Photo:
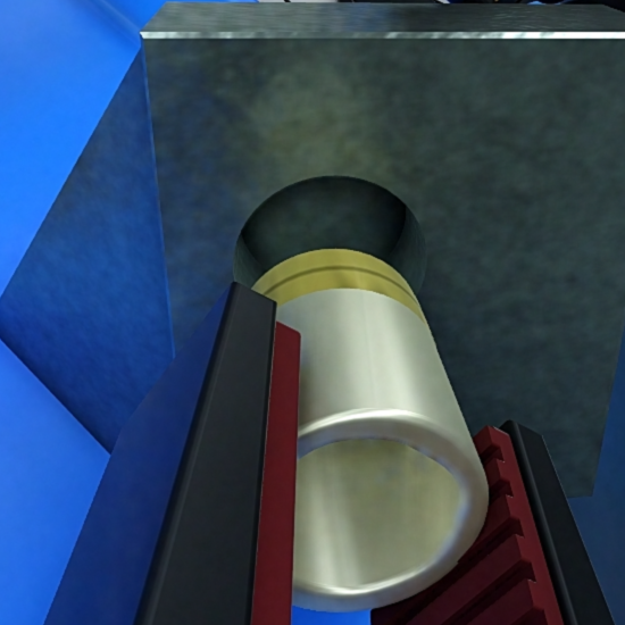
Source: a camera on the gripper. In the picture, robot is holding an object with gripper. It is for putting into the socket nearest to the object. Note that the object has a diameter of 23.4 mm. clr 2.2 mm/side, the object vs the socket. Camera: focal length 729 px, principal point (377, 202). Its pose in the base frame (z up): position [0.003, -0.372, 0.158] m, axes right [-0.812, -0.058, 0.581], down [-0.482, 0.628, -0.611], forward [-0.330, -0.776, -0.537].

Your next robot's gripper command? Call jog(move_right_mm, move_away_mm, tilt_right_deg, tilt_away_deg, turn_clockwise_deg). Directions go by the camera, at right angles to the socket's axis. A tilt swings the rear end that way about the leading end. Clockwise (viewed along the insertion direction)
jog(1.6, -0.5, -1, 0, 0)
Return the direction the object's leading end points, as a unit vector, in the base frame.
[0.01, -0.94, -0.33]
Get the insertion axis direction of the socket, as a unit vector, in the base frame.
[0.00, -0.95, -0.32]
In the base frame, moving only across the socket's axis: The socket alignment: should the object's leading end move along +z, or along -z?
+z
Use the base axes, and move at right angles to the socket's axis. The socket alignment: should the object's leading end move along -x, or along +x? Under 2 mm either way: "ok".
ok
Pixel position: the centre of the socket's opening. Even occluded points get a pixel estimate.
(331, 266)
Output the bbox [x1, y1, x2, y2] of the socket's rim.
[232, 175, 426, 347]
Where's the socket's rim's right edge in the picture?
(426, 251)
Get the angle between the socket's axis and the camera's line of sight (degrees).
29 degrees
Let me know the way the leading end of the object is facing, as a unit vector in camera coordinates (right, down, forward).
[-0.15, -0.39, 0.91]
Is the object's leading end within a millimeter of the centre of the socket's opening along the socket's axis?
no
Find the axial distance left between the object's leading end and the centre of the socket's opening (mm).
16 mm
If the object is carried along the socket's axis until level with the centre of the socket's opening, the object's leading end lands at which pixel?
(321, 270)
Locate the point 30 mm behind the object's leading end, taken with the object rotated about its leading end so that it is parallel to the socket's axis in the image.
(354, 522)
